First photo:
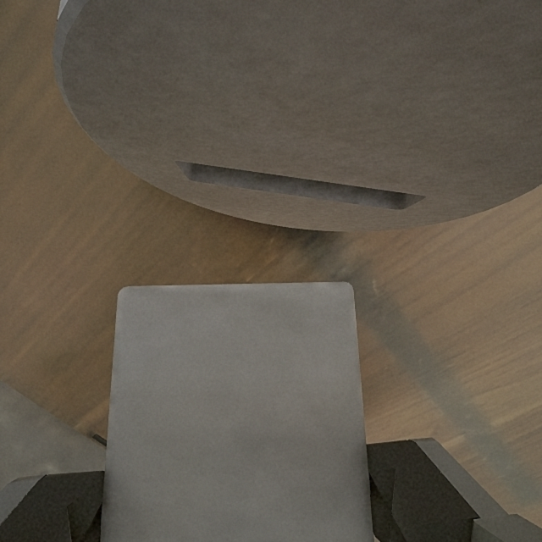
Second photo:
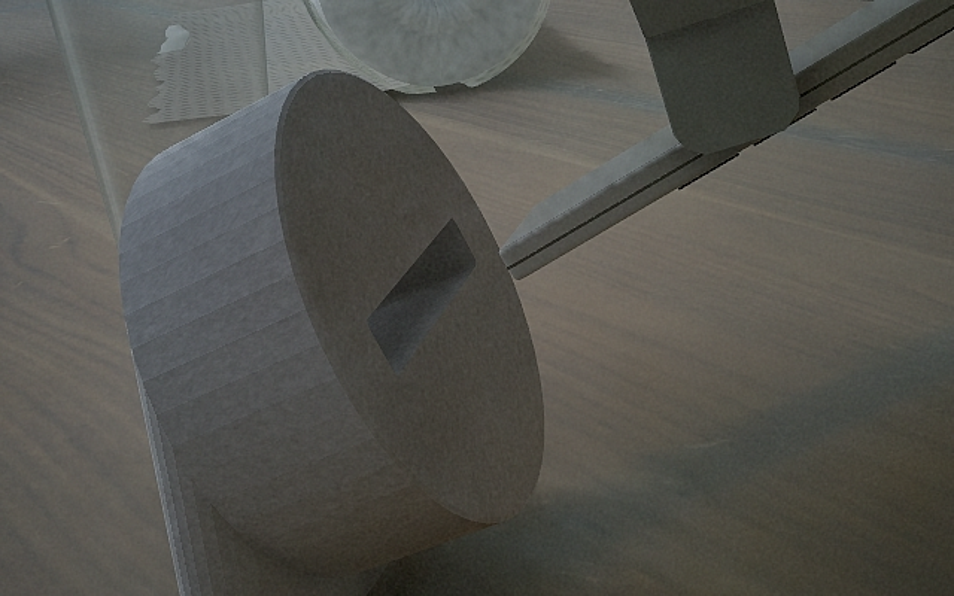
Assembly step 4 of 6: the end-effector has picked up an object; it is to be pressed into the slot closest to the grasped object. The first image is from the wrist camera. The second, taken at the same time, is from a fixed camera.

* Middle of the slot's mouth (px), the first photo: [298, 187]
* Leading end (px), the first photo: [243, 281]
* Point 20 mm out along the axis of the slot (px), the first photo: [287, 268]
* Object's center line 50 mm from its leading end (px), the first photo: [242, 523]
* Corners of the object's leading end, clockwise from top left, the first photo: [121, 280], [353, 280], [343, 282], [133, 282]
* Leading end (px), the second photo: [521, 242]
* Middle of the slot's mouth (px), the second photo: [427, 289]
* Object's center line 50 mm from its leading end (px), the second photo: [775, 95]
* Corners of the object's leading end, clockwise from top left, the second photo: [532, 206], [547, 232], [508, 287], [489, 255]
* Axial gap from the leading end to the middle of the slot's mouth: 24.7 mm
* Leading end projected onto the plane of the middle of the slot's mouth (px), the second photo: [405, 294]
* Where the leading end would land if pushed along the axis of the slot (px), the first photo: [258, 177]
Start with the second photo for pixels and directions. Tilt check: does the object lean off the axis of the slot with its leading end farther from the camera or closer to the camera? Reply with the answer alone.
Closer
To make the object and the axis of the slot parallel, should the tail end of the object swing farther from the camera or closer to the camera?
Closer
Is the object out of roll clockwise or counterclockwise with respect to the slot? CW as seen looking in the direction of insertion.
Clockwise
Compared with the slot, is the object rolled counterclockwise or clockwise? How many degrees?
Clockwise, 5.7°
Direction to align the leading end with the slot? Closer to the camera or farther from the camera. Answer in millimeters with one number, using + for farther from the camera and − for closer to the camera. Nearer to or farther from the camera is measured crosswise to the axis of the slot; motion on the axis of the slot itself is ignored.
10.1
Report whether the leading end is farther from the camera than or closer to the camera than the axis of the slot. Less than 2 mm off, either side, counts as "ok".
Closer
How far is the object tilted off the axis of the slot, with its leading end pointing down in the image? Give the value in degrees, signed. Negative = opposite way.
6.3
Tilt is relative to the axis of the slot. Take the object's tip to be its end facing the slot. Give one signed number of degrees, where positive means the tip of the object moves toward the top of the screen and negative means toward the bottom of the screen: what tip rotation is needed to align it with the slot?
6.3
